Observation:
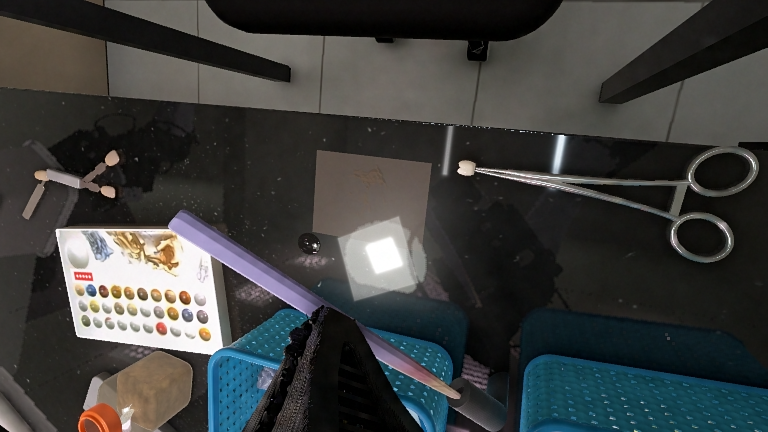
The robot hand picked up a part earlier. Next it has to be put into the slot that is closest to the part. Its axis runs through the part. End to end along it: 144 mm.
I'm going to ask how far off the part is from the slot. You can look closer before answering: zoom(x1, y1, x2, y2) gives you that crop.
zoom(400, 332, 500, 432)
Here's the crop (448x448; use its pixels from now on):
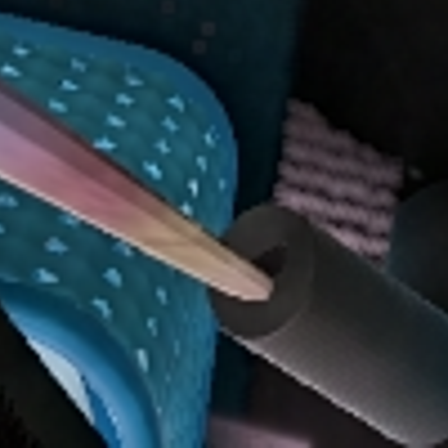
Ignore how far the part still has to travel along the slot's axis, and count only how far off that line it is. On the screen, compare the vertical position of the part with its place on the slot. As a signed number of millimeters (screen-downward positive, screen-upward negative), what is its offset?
+1.9 mm
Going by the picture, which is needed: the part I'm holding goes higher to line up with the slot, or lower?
higher
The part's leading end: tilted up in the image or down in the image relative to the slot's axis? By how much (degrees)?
0.8° up
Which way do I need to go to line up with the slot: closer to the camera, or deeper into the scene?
Deeper into the scene.
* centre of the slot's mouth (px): (260, 269)
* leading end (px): (264, 295)
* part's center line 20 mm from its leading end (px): (138, 216)
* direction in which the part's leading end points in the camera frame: [0.70, 0.58, 0.42]
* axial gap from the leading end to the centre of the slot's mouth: 1.6 mm
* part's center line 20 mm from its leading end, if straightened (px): (140, 214)
